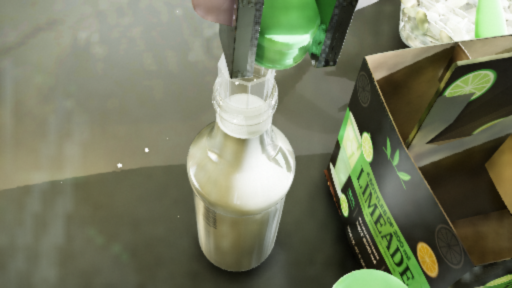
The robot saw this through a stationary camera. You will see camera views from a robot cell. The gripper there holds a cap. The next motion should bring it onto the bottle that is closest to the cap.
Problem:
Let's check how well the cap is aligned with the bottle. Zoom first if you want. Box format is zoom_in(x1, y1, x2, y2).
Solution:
zoom_in(170, 0, 370, 200)
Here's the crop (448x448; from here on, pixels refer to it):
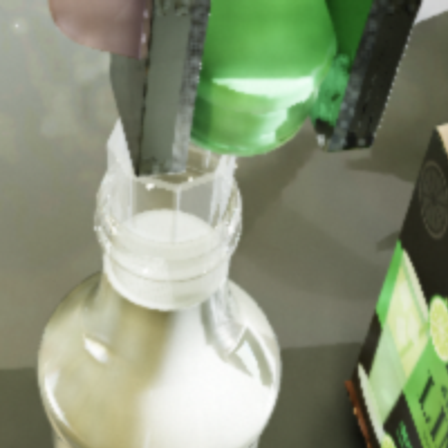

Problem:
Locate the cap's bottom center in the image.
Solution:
(232, 86)

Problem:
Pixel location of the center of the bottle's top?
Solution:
(172, 141)

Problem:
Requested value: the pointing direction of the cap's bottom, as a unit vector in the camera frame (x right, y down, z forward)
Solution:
[-0.14, 0.35, 0.93]

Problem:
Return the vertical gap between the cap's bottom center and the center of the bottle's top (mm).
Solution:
5

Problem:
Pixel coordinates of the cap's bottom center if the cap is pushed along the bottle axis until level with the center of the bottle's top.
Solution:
(230, 108)

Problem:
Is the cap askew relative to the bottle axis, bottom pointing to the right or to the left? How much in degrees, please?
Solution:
5.6 deg left

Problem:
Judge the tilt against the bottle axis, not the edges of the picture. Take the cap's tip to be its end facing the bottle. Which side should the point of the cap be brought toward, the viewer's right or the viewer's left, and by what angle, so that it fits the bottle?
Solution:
The viewer's right, 5.6°

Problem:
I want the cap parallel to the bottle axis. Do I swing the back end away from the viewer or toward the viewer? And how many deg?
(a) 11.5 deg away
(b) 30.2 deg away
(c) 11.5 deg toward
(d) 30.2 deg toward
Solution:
a

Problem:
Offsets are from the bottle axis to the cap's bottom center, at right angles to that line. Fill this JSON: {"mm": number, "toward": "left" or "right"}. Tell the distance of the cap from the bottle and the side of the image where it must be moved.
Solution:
{"mm": 9, "toward": "left"}

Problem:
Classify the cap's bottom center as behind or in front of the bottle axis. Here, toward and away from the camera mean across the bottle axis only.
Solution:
behind

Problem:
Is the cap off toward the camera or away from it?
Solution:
away
